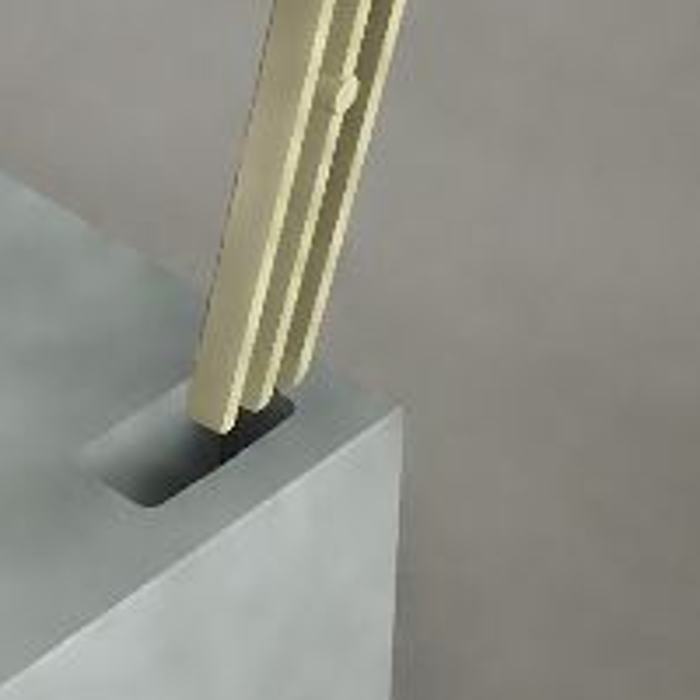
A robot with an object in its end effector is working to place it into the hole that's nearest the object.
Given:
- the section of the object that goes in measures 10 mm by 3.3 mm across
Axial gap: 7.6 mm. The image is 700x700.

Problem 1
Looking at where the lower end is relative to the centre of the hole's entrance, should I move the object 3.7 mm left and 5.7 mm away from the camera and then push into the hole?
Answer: No. Tilt the object's top 12° left and 5° towards the camera, pivoting on its lower end. Turn it 8° clockwise, as seen from its top. Then make that move, and slide it straight in.
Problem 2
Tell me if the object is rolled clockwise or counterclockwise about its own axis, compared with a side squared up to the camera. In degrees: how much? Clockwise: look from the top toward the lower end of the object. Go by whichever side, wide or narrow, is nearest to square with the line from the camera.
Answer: 27° clockwise
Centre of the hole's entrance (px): (187, 433)
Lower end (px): (244, 400)
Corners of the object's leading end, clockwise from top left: (179, 417), (267, 360), (307, 383), (220, 441)
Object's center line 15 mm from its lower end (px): (295, 194)
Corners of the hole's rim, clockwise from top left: (66, 458), (221, 356), (306, 408), (149, 514)
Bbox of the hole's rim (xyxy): [66, 356, 306, 514]
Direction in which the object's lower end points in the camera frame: [-0.14, 0.81, 0.57]
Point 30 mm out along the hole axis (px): (176, 44)
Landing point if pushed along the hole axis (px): (245, 490)
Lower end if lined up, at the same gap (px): (184, 343)
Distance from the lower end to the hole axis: 6.8 mm
